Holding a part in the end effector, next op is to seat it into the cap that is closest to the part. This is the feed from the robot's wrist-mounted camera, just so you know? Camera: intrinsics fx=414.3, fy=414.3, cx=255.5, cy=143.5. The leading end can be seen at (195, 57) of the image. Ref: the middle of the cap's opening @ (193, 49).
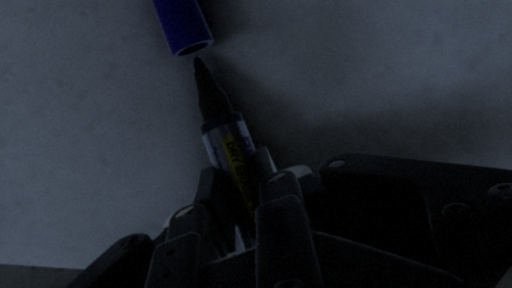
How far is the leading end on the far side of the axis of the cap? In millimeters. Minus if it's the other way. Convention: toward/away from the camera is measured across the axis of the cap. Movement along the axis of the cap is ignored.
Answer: 4.7

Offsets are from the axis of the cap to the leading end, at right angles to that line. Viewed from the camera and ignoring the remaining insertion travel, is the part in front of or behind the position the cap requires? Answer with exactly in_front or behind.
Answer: behind

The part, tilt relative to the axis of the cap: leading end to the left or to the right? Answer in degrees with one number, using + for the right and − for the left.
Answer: 1.3

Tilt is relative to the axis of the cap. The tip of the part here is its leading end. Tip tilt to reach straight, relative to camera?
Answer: 13.1° toward the camera.

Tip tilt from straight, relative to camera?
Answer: 13.1° away from the camera.

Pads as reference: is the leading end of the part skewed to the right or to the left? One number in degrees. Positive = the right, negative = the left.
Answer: -0.6
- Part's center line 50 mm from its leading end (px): (236, 165)
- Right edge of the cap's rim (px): (208, 43)
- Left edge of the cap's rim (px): (177, 54)
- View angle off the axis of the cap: 78.3°
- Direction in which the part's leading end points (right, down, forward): [-0.36, -0.92, 0.17]
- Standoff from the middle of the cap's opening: 2.6 mm
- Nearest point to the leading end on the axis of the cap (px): (195, 54)
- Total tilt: 13.1°
